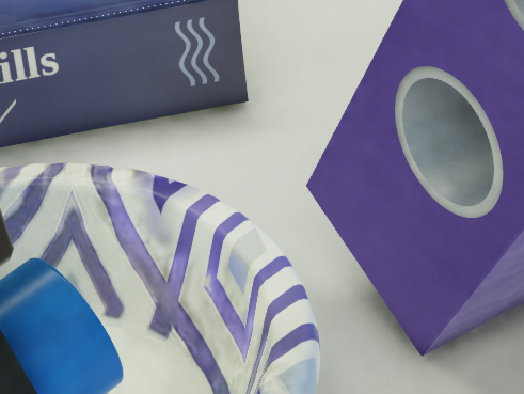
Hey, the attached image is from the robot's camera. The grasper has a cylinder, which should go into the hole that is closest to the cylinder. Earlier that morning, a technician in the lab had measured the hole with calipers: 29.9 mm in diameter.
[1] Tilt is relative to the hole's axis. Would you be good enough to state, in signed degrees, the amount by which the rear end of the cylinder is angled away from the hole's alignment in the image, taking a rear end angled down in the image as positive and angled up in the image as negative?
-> +13°
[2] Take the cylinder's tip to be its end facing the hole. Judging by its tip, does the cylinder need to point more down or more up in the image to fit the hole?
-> down
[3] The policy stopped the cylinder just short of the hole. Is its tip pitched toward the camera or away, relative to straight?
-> Its tip is pitched toward the camera.
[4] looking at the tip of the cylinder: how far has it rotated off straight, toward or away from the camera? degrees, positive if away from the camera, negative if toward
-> -4°
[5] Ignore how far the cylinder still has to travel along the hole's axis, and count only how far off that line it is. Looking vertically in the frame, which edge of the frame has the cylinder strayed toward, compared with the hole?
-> The bottom edge
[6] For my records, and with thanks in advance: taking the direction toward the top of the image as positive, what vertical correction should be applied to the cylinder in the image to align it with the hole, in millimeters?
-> +2.0 mm
